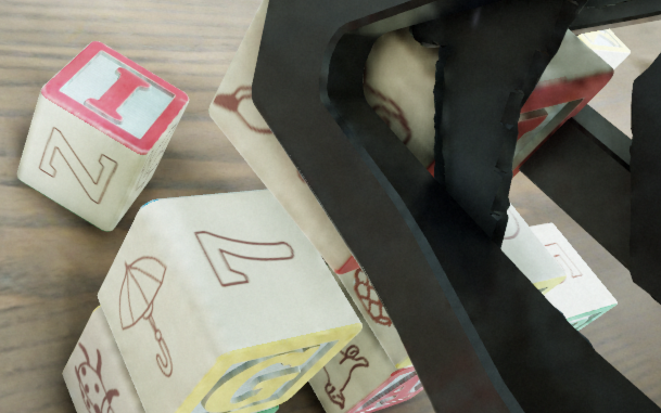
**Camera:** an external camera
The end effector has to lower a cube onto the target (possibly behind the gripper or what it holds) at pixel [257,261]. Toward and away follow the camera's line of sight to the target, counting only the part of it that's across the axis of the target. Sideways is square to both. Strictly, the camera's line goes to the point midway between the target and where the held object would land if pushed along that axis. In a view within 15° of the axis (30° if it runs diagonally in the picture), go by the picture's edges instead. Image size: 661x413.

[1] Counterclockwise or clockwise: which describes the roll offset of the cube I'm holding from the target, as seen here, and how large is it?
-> Counterclockwise, 9°.
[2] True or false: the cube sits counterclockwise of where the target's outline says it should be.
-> True.
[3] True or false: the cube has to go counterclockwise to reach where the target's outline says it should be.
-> False.
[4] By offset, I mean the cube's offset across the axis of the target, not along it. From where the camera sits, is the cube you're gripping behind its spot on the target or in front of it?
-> Behind
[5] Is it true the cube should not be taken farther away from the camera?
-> Yes
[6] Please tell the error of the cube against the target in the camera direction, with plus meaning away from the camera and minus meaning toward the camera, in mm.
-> +1.7 mm
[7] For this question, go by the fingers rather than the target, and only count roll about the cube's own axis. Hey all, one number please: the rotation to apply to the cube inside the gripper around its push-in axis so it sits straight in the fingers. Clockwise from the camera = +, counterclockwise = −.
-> 8°
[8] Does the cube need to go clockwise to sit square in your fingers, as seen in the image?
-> Yes
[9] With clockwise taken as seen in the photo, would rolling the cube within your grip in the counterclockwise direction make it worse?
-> Yes
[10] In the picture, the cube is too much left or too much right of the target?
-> Too much right
